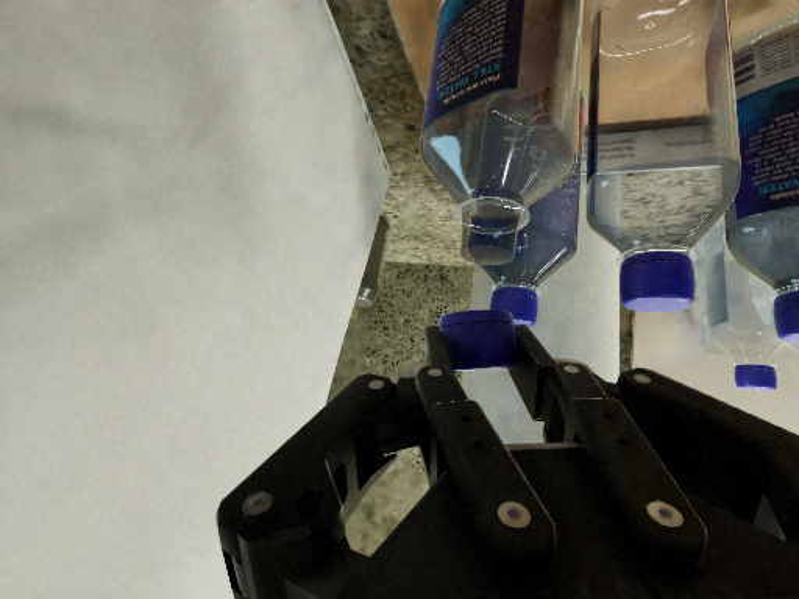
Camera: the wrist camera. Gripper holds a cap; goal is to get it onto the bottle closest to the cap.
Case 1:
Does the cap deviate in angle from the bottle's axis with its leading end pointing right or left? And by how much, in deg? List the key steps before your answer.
Leading end at (475, 315)
20 mm back along its center line: (478, 365)
If it were straight, that would be at (470, 364)
The difference has a component of 8.8 px right
At about 2.57 px/mm, that's 8.8 / 2.57 = 3.4 mm
Its back end leans asin(3.4 / 20) = 10° that way, so its leading end points left
Answer: 10° left

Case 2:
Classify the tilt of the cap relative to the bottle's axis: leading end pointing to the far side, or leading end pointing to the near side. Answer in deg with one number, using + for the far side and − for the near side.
-6

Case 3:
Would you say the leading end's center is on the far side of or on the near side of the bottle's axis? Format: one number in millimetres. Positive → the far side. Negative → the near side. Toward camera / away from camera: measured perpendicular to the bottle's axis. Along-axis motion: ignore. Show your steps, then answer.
Leading end at (475, 315), bottle at (487, 256)
Gap along the axis ≈ 28.0 mm
Pushed straight on, it lands at (481, 252)
Its miss has a component of 3.3 px to the near side
Scale that way ≈ 0.9 px/mm
Offset = 3.3 / 0.9 = 3.7 mm
Answer: -3.7

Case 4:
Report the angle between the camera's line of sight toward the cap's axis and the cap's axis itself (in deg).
82

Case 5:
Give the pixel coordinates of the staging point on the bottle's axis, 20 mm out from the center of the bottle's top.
(482, 299)

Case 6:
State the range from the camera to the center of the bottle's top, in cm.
17.7 cm

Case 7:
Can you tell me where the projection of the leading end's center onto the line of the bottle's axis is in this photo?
(480, 318)
